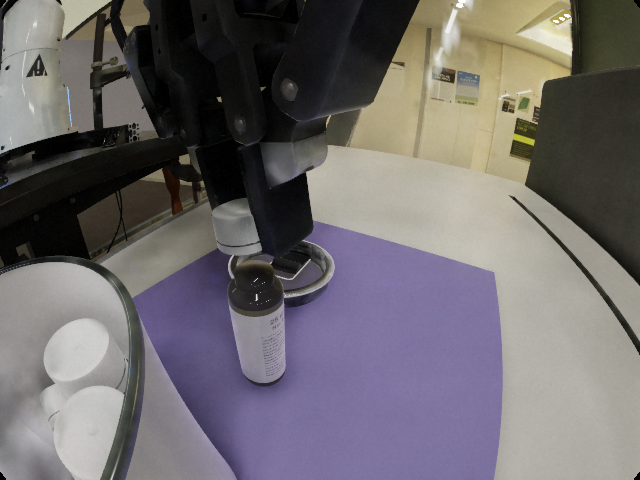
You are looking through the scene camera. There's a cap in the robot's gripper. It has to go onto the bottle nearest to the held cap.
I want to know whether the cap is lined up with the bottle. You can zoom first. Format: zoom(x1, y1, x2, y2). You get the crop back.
zoom(180, 160, 340, 320)
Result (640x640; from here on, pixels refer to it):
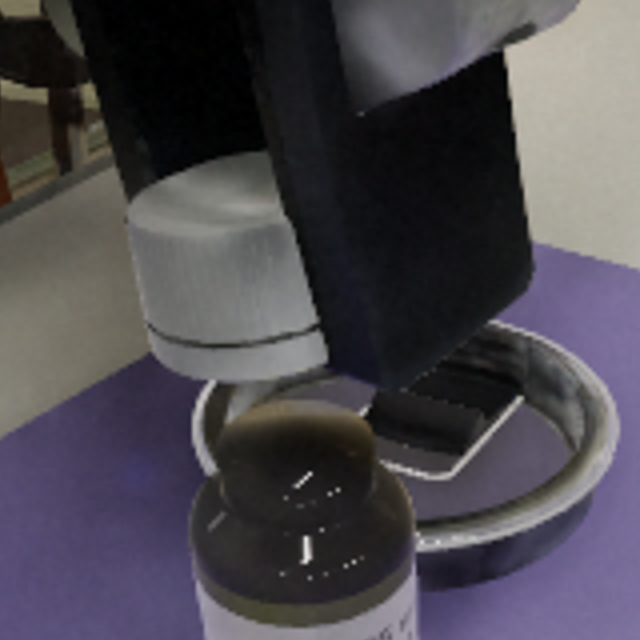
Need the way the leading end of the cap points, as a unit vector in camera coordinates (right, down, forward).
[0.05, 0.89, 0.45]
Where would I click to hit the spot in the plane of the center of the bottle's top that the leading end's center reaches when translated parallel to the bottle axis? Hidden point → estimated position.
[277, 457]
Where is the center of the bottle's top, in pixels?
[295, 441]
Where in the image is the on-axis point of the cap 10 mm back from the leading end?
[249, 222]
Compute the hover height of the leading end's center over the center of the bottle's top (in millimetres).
14.7
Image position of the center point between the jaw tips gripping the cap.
[341, 296]
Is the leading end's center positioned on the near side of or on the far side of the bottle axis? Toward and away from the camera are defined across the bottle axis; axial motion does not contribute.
Near side
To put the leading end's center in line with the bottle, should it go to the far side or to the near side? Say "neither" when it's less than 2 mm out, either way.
Far side
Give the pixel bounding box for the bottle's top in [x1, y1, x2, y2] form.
[217, 399, 373, 488]
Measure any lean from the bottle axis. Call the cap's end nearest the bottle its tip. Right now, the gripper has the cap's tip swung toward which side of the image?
Right
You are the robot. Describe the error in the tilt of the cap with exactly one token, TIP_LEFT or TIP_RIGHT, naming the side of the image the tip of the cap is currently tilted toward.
TIP_RIGHT
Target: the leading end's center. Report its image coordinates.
[267, 324]
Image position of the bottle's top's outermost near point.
[299, 489]
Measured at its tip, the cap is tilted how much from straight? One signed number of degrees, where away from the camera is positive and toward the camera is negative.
-2.3°
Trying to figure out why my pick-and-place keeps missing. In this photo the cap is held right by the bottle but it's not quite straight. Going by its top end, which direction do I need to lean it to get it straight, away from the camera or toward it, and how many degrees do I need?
Toward the camera, 2.3°
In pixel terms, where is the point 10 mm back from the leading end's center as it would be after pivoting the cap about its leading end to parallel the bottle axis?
[261, 222]
